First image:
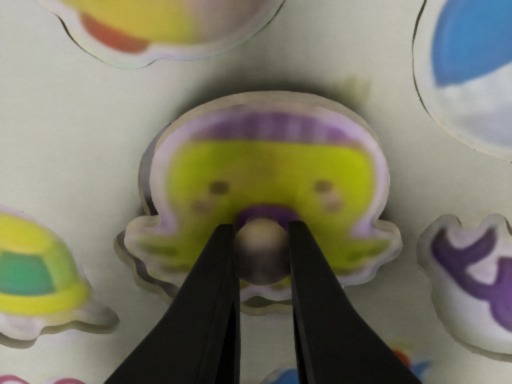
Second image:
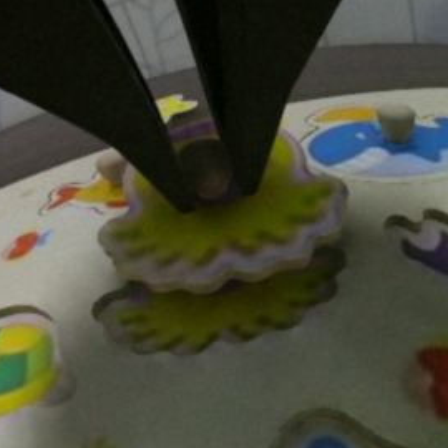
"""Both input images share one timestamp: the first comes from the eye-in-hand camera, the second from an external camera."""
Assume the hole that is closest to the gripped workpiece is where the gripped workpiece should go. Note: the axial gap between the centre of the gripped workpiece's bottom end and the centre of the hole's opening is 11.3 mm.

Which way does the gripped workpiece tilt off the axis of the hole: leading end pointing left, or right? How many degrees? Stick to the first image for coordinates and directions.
left, 1 degree

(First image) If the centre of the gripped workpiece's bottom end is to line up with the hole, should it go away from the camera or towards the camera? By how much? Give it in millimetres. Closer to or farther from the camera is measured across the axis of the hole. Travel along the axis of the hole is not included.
away, 10.9 mm

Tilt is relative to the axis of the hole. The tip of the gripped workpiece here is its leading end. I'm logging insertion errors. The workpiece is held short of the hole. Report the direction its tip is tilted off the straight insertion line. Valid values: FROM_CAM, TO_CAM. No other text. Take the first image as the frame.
TO_CAM

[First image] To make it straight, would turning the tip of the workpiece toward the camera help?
No
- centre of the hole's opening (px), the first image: (242, 228)
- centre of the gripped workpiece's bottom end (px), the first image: (265, 213)
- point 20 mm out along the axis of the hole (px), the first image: (239, 279)
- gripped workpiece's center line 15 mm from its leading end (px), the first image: (267, 268)
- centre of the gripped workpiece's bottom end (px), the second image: (218, 198)
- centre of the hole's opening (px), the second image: (213, 265)
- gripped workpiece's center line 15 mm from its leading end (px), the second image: (205, 151)
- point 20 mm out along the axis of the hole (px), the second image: (191, 194)
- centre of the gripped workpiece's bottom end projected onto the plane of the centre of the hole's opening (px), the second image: (229, 235)
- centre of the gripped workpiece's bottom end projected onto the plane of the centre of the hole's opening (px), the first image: (265, 188)
